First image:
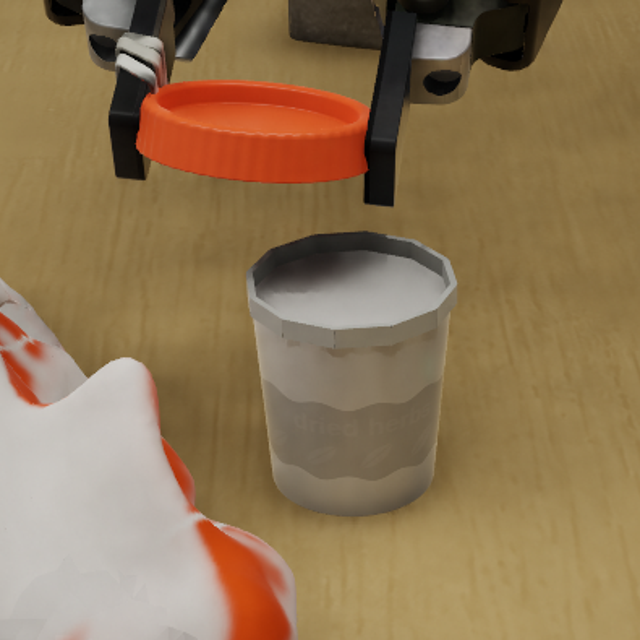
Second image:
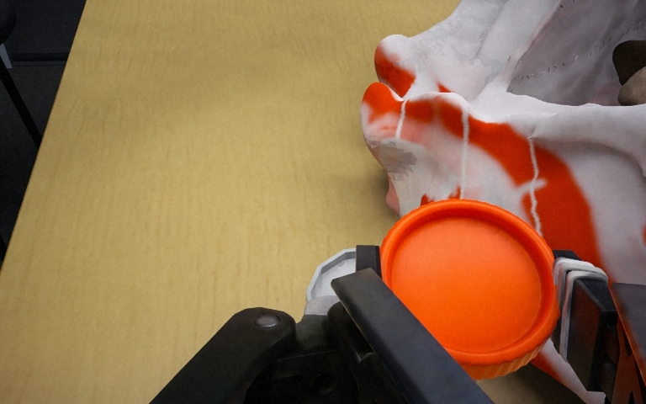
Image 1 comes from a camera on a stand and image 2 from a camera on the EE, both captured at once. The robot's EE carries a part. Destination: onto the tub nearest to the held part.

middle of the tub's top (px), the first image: (350, 278)
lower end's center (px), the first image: (255, 152)
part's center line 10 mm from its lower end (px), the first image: (258, 106)
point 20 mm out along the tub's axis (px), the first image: (349, 192)
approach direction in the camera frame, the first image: [0.03, 0.86, 0.51]
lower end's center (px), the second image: (462, 290)
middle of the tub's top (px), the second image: (375, 298)
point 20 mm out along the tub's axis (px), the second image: (384, 259)
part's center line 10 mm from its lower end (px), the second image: (468, 273)
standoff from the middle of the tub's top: 23 mm
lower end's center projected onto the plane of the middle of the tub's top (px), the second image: (445, 334)
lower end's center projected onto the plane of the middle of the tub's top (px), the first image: (259, 249)

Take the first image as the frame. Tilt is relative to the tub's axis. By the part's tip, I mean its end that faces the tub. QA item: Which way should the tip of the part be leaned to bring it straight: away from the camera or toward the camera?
The tip should be leaned 10° away from the camera.

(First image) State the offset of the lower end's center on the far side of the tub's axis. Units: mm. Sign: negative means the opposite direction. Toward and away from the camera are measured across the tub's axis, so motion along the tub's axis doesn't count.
15

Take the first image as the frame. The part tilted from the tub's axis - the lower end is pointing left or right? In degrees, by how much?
left, 6°

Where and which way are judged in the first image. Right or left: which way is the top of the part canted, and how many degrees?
Right, 6 degrees
